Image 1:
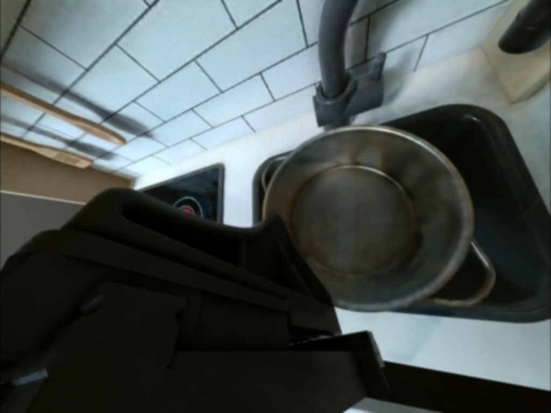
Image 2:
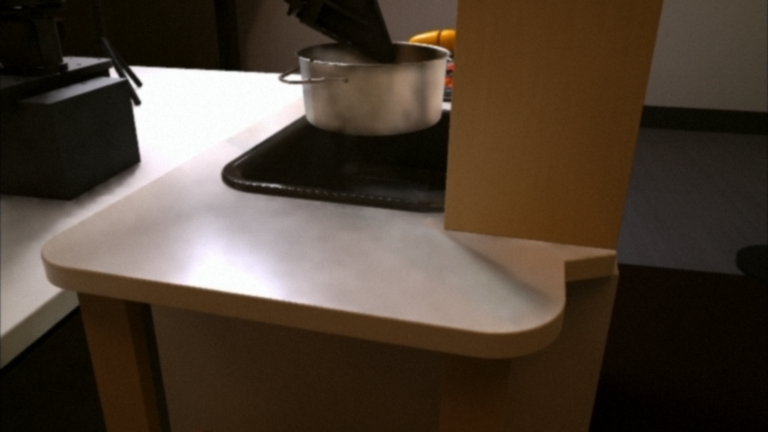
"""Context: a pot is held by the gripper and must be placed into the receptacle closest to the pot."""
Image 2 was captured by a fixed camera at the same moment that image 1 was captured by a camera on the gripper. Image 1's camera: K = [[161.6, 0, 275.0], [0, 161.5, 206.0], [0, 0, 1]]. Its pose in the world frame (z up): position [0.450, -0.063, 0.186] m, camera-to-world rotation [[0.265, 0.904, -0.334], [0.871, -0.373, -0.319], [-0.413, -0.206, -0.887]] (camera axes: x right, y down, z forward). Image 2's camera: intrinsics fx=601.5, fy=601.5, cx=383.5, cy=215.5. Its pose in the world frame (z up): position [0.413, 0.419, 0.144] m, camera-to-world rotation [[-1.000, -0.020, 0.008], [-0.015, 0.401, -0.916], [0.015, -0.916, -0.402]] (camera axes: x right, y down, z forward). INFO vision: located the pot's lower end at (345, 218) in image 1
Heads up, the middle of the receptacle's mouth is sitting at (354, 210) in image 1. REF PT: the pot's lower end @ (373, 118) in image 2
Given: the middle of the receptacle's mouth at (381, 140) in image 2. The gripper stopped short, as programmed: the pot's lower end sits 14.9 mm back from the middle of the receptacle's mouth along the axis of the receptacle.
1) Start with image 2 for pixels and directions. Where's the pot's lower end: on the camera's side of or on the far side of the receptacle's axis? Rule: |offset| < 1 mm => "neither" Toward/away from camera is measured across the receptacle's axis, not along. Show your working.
Leading end at (373, 118), receptacle at (381, 140)
Gap along the axis ≈ 14.9 mm
Pushed straight in, it lands at (373, 136)
Its miss has a component of 4.1 px away from the camera
Scale that way ≈ 0.35 px/mm
Offset = 4.1 / 0.35 = 11.7 mm
Answer: far side

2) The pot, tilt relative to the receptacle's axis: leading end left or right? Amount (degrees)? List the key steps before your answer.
Leading end at (373, 118)
50 mm back along its center line: (373, 55)
If it were straight, that would be at (374, 55)
The difference has a component of 1.0 px left
At about 1.29 px/mm, that's 1.0 / 1.29 = 0.8 mm
Its top leans asin(0.8 / 50) = 1° that way, so its leading end points right
Answer: 1° right

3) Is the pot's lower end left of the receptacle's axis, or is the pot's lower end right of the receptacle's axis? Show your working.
Leading end at (373, 118), receptacle at (381, 140)
Gap along the axis ≈ 14.9 mm
Pushed straight in, it lands at (373, 136)
Its miss has a component of 7.9 px left
Scale that way ≈ 1.23 px/mm
Offset = 7.9 / 1.23 = 6.4 mm
Answer: left

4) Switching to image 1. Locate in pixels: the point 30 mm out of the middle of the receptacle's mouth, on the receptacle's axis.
(354, 204)

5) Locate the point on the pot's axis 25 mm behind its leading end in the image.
(344, 214)

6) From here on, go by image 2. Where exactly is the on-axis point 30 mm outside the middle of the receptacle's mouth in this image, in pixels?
(381, 103)

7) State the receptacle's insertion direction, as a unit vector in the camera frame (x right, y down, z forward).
[-0.02, 0.92, 0.40]

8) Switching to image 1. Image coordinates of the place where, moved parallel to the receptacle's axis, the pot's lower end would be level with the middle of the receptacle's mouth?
(345, 220)
